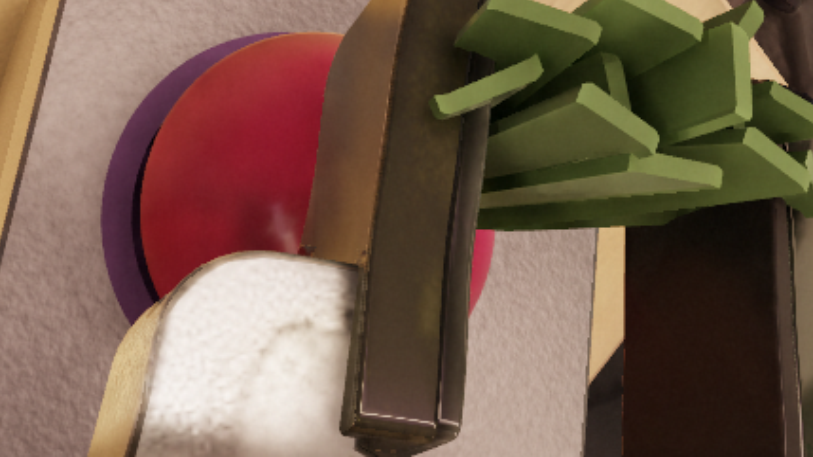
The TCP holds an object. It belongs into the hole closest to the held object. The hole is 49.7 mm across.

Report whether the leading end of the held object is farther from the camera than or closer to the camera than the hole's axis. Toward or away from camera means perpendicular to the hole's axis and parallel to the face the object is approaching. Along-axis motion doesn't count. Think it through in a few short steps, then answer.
Leading end at (331, 211), hole at (306, 216)
Gap along the axis ≈ 17.9 mm
Pushed straight in, it lands at (288, 228)
Its miss has a component of 21.0 px closer to the camera
Scale that way ≈ 6.5 px/mm
Offset = 21.0 / 6.5 = 3.2 mm
So: closer
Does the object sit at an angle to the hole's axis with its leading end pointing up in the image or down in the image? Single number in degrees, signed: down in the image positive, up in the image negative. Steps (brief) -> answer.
Leading end at (331, 211)
50 mm back along its center line: (523, 141)
If it were straight, that would be at (525, 136)
The difference has a component of 4.5 px down in the image
At about 10.95 px/mm, that's 4.5 / 10.95 = 0.4 mm
Its rear end leans asin(0.4 / 50) = 0° that way
So: 0
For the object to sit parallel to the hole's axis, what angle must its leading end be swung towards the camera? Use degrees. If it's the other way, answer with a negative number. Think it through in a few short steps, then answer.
Leading end at (331, 211)
50 mm back along its center line: (523, 141)
If it were straight, that would be at (525, 136)
The difference has a component of 3.8 px closer to the camera
At about 9.12 px/mm, that's 3.8 / 9.12 = 0.4 mm
Its rear end leans asin(0.4 / 50) = 0° that way
So: 0
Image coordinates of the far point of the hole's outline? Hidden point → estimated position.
(442, 162)
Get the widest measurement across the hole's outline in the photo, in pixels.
333 px
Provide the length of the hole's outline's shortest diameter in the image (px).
320 px
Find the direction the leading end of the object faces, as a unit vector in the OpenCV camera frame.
[-0.50, 0.21, 0.84]
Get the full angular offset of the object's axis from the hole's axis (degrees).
1 deg
